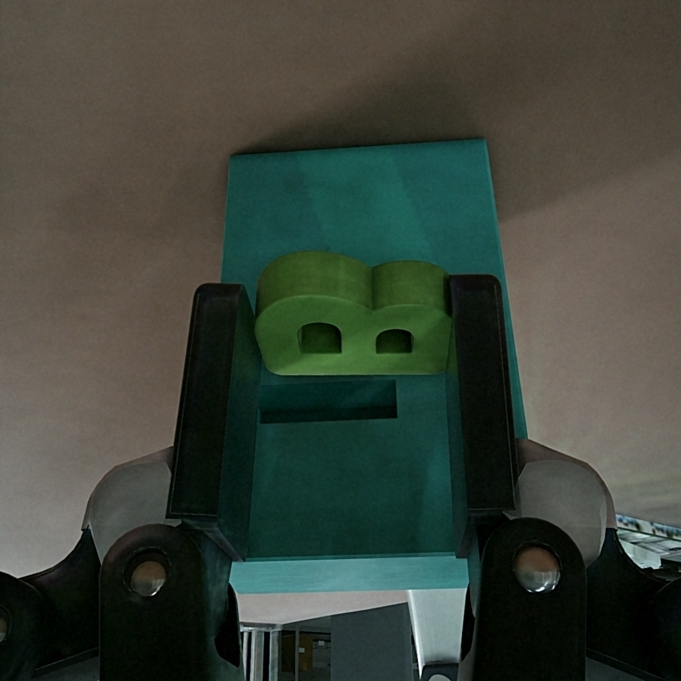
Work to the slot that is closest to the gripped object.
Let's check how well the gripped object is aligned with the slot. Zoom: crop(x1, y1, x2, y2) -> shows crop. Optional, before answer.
crop(160, 170, 580, 590)
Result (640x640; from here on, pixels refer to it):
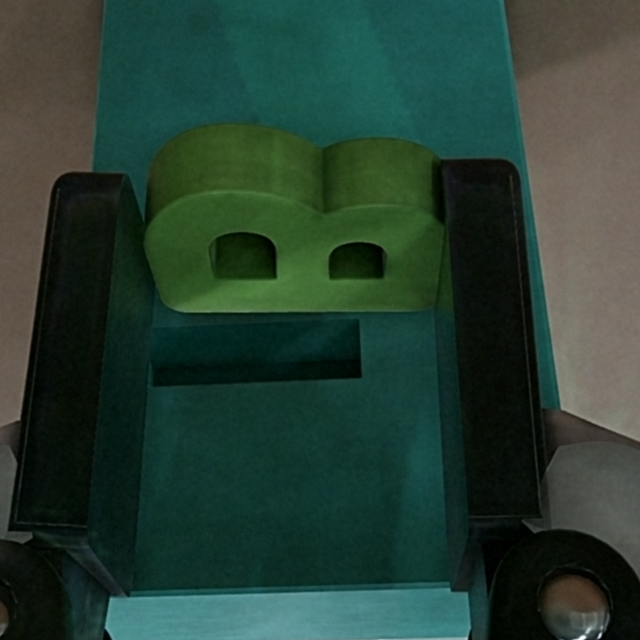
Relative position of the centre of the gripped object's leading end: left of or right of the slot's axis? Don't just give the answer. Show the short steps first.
Leading end at (300, 280), slot at (246, 352)
Gap along the axis ≈ 30.6 mm
Pushed straight in, it lands at (314, 379)
Its miss has a component of 60.7 px right
Scale that way ≈ 7.17 px/mm
Offset = 60.7 / 7.17 = 8.5 mm
Final answer: Right
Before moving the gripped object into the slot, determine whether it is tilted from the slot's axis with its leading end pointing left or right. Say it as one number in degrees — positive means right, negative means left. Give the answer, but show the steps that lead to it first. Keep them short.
Leading end at (300, 280)
20 mm back along its center line: (300, 184)
If it were straight, that would be at (288, 189)
The difference has a component of 12.8 px right
At about 10.22 px/mm, that's 12.8 / 10.22 = 1.3 mm
Its back end leans asin(1.3 / 20) = 4° that way, so its leading end points left
Final answer: -4
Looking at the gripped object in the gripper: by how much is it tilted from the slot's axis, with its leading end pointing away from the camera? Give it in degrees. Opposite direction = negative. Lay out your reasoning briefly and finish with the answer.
If it were straight, the gripped object would be seen about 27° from end-on
It's seen about 28° from end-on
Its back end leans 28 - 27 = 1° away from the camera, so its leading end points towards the camera
Final answer: -1
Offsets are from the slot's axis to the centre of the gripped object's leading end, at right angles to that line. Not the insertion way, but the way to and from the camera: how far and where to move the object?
6.0 mm farther from the camera
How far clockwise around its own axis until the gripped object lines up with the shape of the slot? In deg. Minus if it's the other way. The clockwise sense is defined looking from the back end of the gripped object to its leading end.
-1
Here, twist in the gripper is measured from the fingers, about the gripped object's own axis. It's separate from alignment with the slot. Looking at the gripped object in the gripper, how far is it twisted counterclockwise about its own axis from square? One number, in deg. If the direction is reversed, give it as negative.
0
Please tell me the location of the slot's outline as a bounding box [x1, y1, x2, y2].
[132, 318, 362, 387]
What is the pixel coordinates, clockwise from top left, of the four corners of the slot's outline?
(135, 328), (359, 318), (362, 377), (132, 387)
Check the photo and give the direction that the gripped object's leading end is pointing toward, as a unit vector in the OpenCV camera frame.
[0.02, 0.49, 0.87]
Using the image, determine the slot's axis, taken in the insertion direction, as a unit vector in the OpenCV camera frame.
[0.08, 0.46, 0.88]
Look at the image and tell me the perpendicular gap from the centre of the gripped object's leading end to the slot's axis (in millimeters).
10.4
